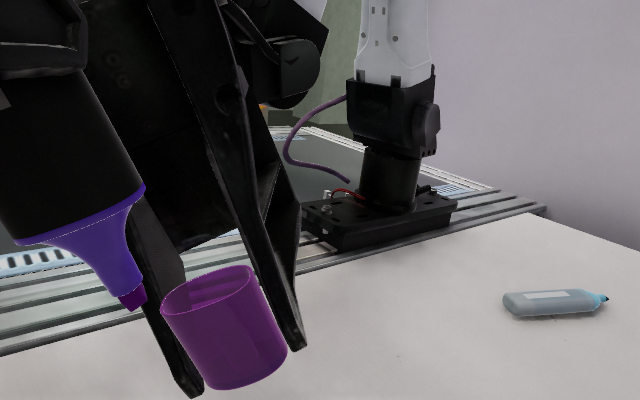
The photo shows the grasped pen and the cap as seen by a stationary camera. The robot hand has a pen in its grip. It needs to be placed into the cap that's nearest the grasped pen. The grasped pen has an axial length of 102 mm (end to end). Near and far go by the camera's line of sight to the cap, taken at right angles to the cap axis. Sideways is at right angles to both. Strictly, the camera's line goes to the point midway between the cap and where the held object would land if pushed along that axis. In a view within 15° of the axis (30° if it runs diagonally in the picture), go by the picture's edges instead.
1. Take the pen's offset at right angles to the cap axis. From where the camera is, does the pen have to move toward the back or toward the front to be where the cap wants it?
back
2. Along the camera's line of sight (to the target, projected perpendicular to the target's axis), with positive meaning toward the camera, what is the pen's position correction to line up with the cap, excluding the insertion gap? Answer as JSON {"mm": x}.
{"mm": -10.7}
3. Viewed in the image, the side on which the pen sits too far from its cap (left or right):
Left
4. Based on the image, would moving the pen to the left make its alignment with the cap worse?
Yes
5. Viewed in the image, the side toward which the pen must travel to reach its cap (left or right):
Right
